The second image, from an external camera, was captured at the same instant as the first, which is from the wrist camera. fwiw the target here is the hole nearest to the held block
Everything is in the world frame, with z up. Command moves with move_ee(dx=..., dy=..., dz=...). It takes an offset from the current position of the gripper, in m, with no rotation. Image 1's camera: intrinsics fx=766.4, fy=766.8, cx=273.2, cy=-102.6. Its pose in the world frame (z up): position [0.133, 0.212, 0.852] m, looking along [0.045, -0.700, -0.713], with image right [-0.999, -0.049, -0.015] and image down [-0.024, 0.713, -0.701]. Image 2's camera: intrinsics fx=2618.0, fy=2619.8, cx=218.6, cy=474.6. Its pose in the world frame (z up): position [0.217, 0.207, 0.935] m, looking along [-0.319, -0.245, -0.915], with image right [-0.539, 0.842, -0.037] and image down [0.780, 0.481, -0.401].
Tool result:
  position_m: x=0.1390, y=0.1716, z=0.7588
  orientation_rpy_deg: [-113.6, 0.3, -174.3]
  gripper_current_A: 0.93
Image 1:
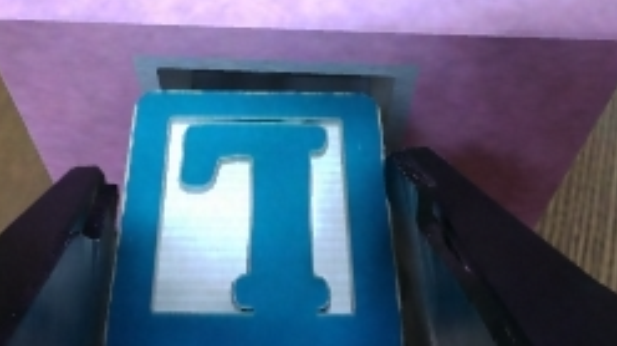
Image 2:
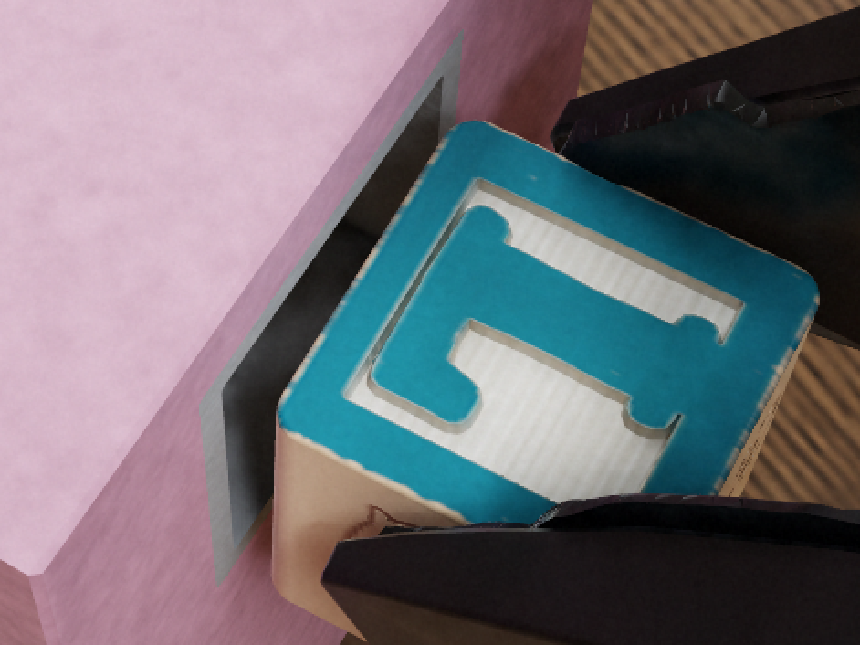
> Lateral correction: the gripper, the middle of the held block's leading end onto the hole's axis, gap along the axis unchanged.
move_ee(dx=-0.0026, dy=0.0000, dz=-0.0022)
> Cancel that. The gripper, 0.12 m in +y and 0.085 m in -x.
move_ee(dx=-0.0850, dy=0.1200, dz=0.0000)
